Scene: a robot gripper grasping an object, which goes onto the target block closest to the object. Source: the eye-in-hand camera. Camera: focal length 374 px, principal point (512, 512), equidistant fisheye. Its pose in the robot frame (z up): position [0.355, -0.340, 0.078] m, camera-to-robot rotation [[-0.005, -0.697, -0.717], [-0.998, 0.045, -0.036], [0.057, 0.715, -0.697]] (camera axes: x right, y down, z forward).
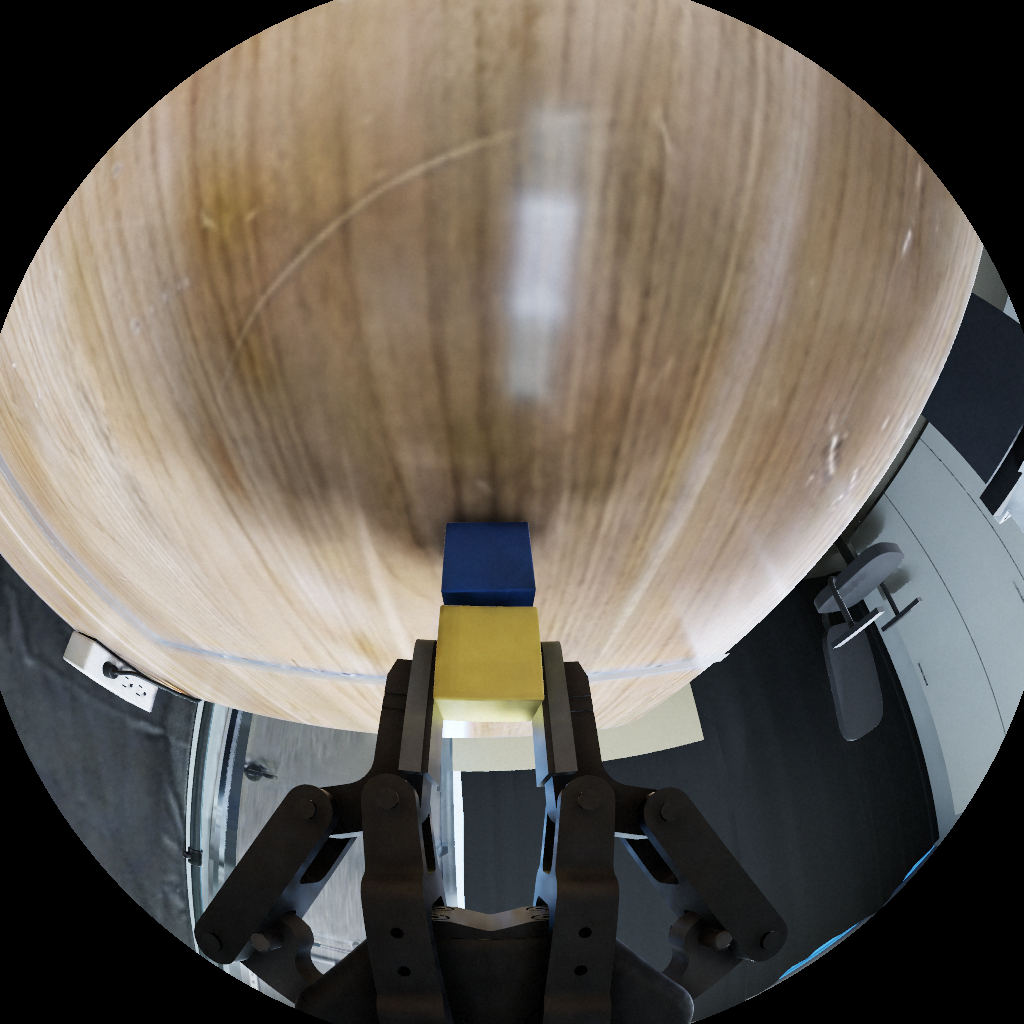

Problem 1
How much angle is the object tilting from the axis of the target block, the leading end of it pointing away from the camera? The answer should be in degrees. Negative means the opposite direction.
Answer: -1
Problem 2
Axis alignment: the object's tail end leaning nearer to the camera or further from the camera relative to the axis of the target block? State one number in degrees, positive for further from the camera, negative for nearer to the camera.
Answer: 1
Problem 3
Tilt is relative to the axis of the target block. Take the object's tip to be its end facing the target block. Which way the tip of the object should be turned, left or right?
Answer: It should be turned to the left.
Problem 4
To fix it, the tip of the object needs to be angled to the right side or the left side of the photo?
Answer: It needs to be angled to the left side.
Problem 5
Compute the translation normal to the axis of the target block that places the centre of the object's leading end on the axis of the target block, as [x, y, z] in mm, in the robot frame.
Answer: [2.6, -0.4, 0.0]
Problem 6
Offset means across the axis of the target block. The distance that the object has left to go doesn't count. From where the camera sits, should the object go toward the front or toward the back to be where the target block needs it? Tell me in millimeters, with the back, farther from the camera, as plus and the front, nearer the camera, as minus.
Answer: -2.6 mm
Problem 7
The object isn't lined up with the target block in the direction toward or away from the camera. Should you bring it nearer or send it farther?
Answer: Nearer
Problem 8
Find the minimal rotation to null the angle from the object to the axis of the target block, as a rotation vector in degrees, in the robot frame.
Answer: [2, 1, 0]
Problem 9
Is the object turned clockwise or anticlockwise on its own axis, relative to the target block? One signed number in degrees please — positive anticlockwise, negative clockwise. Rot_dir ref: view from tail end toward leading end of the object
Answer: -1
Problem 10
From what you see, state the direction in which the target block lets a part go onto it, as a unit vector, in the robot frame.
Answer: [0.00, 0.00, -1.00]
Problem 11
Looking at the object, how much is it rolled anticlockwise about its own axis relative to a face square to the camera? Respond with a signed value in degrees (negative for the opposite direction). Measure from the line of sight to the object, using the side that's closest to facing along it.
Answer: -1
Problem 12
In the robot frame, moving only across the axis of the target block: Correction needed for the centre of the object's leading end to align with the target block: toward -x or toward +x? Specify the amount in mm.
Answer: 2.6 mm +x
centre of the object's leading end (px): (488, 626)
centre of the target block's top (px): (488, 614)
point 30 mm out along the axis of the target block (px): (492, 715)
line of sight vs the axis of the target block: 61°
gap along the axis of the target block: 2.8 mm
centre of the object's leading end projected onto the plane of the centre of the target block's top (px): (487, 618)
